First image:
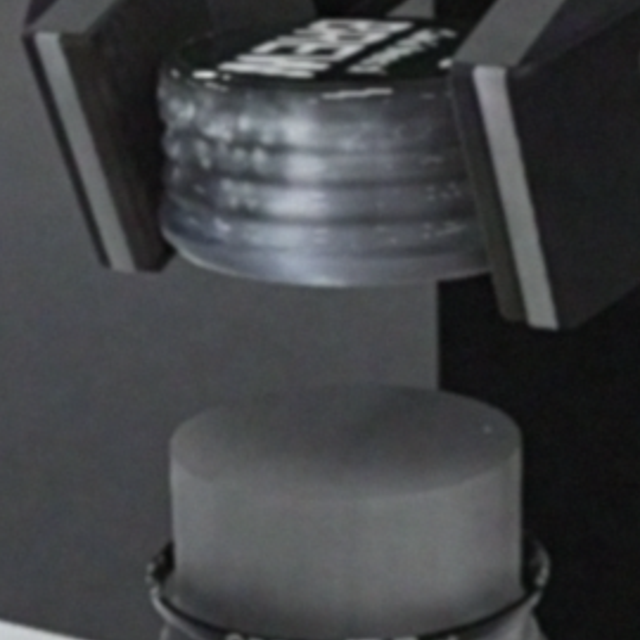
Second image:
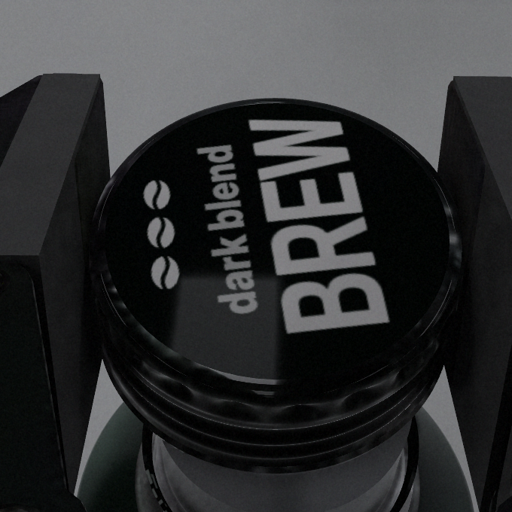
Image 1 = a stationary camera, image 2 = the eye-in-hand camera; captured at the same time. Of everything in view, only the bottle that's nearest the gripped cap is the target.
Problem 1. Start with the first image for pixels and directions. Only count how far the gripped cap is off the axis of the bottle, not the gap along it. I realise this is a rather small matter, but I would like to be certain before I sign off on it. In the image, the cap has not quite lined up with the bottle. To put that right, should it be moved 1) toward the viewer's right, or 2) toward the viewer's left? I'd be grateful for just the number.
2
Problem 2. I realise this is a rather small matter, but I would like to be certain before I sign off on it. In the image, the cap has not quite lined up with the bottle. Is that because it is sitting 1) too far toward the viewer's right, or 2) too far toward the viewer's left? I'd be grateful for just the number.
1
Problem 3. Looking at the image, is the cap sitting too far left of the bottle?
No
